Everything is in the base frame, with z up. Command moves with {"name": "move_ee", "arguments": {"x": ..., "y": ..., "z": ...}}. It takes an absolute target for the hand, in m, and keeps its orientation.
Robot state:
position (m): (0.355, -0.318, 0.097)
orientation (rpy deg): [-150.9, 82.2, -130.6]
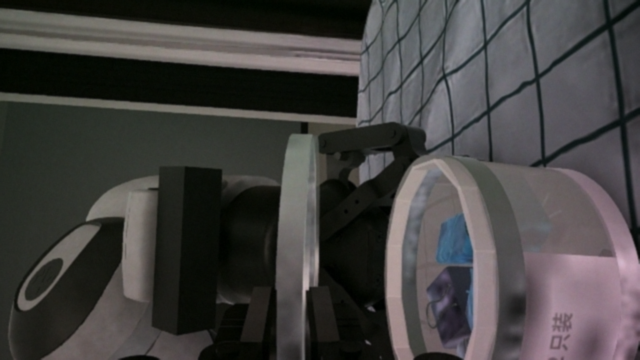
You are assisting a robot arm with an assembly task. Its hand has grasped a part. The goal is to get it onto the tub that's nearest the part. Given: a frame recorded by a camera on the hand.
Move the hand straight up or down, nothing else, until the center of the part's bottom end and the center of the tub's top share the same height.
{"name": "move_ee", "arguments": {"x": 0.355, "y": -0.318, "z": 0.052}}
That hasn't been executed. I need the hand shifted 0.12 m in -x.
{"name": "move_ee", "arguments": {"x": 0.235, "y": -0.318, "z": 0.097}}
